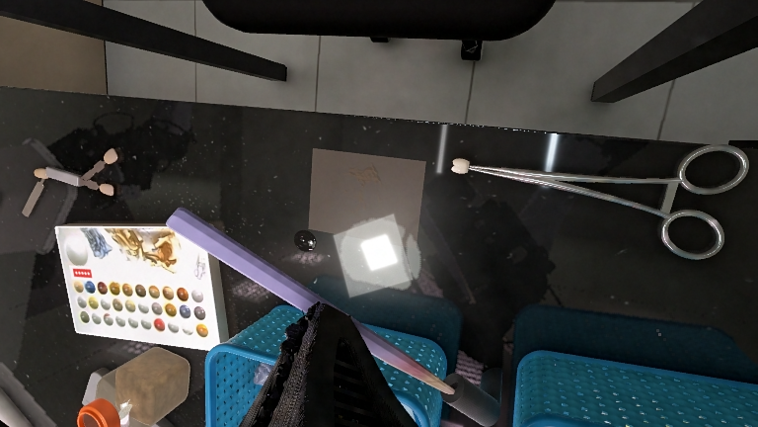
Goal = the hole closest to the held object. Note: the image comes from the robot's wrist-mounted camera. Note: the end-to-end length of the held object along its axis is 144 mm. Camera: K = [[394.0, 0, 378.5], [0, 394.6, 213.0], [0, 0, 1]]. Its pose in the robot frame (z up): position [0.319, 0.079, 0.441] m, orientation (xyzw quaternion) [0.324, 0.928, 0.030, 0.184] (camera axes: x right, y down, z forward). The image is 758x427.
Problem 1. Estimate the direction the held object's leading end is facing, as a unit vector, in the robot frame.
[-0.01, 0.86, -0.51]
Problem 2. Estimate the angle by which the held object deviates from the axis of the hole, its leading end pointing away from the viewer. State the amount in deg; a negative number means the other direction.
0
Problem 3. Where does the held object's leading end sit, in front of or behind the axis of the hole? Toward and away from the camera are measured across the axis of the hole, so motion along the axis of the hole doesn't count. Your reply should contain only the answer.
in front
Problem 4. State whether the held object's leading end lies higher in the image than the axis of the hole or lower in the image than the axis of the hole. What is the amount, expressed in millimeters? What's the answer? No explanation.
lower, 1.9 mm
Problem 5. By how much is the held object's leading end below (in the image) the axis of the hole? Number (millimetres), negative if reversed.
1.9
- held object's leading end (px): [453, 393]
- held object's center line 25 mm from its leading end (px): [417, 371]
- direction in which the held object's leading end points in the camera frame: [0.70, 0.58, 0.42]
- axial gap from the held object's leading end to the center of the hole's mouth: 1.6 mm
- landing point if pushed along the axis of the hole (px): [455, 394]
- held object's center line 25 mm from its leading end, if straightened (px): [418, 370]
